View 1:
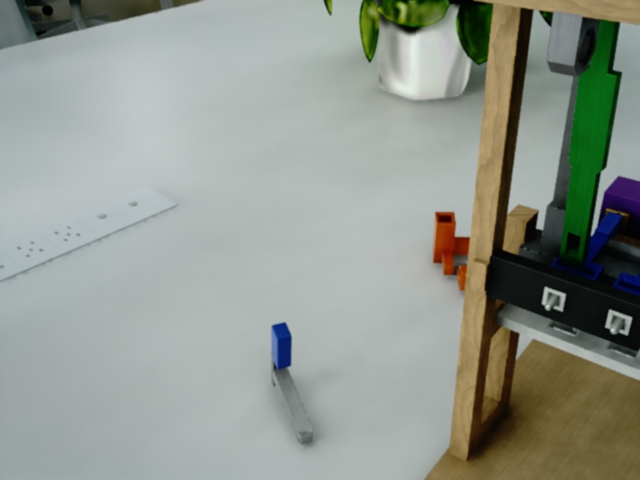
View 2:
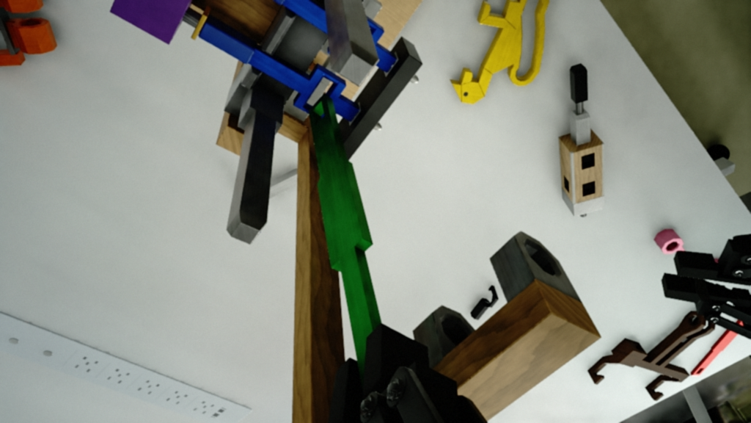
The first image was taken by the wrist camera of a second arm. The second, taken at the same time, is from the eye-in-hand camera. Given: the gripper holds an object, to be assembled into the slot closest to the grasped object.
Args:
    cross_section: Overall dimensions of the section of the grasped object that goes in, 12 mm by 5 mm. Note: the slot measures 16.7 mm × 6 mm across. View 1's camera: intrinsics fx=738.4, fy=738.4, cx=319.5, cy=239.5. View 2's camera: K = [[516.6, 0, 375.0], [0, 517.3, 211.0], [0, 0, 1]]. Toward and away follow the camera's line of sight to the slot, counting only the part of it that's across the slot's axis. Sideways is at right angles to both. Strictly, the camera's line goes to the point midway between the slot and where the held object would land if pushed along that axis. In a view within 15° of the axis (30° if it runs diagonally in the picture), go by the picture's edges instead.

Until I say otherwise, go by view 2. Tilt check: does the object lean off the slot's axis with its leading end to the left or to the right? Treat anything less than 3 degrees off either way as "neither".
Left
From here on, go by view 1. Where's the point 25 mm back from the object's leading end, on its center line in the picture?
[578, 223]
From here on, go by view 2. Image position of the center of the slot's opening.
[319, 95]
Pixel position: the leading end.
[319, 101]
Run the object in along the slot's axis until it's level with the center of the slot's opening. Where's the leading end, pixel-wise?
[319, 100]
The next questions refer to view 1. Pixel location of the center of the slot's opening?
[576, 266]
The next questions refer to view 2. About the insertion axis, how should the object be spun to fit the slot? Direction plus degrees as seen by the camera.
CCW 7°
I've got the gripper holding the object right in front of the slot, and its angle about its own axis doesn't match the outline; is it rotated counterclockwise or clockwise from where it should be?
It's rotated 7° clockwise from where it should be.
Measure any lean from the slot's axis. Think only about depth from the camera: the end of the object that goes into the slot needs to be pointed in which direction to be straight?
Away from the camera
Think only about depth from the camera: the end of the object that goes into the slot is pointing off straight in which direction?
Toward the camera
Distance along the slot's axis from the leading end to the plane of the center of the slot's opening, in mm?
0.9 mm
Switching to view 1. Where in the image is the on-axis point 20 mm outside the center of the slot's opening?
[583, 231]
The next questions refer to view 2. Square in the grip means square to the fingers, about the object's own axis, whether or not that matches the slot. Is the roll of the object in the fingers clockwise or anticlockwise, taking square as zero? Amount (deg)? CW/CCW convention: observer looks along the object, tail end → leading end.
7 degrees clockwise
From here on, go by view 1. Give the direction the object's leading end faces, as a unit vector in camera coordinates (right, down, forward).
[0.09, 0.80, 0.59]
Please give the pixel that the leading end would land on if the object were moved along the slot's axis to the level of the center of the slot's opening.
[571, 266]
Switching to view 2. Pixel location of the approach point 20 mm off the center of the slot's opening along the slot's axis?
[320, 115]
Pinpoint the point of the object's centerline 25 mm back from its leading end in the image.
[325, 129]
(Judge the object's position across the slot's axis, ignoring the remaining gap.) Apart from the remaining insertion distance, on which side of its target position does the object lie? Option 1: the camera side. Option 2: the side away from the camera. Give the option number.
2
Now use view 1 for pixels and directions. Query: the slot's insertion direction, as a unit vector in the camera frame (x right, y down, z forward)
[0.02, 0.85, 0.53]
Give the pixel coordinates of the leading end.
[572, 264]
